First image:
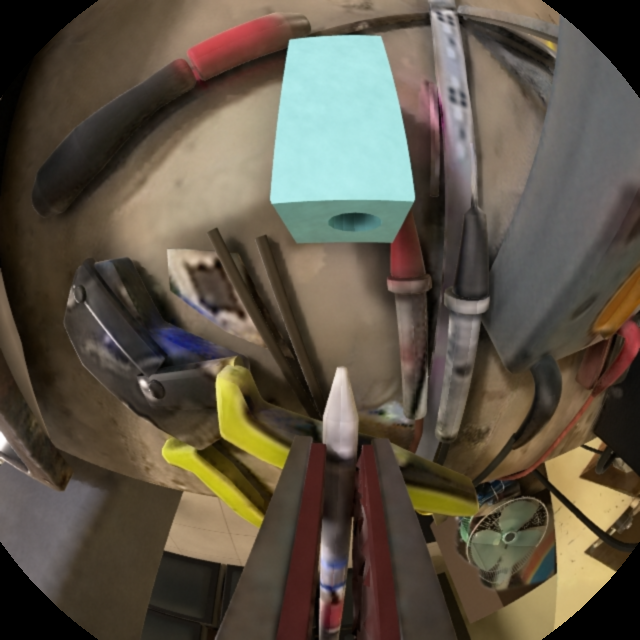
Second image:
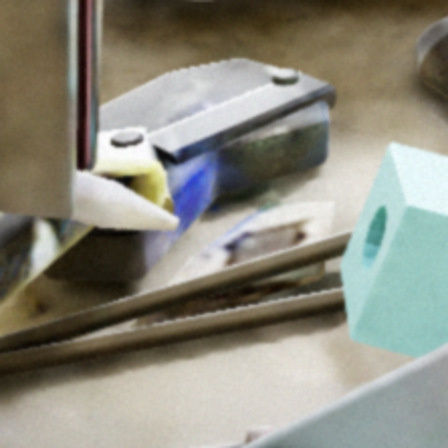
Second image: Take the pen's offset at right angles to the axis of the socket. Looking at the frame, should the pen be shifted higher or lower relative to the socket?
Higher

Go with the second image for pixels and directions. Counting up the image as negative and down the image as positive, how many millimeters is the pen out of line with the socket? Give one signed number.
+5.5 mm

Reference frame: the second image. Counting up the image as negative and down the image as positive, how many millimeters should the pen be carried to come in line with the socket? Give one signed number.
-5.5 mm

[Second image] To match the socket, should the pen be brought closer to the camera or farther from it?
Closer
